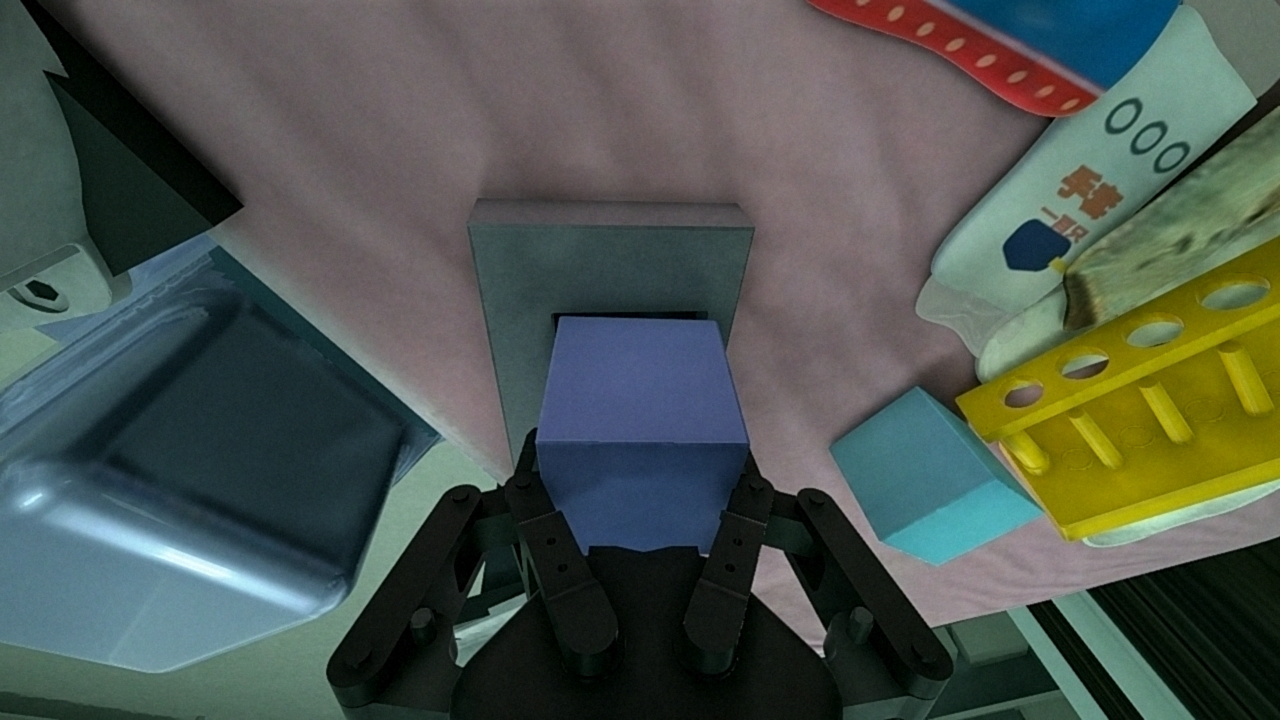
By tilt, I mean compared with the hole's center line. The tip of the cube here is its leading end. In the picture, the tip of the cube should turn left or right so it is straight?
left
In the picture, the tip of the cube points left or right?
right
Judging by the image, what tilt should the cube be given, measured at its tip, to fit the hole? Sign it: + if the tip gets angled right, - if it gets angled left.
-5°
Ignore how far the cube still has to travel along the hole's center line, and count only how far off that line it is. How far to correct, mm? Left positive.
3.3 mm
